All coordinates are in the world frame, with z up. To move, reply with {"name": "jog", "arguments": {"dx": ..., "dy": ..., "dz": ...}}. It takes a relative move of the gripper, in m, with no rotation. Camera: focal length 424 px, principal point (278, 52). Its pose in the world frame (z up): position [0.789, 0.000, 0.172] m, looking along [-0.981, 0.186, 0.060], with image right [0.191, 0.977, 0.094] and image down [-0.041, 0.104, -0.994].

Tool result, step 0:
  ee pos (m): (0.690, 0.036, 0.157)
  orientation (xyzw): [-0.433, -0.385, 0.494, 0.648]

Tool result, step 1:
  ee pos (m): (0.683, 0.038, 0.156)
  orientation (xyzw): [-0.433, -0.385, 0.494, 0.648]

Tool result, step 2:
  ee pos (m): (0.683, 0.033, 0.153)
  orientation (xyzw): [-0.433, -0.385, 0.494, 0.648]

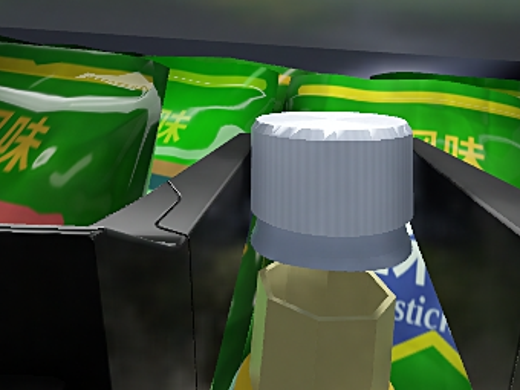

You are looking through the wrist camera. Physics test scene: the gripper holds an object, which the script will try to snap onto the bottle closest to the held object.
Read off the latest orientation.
[-0.433, -0.385, 0.494, 0.648]

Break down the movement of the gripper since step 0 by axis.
(-0.007, -0.003, -0.004)
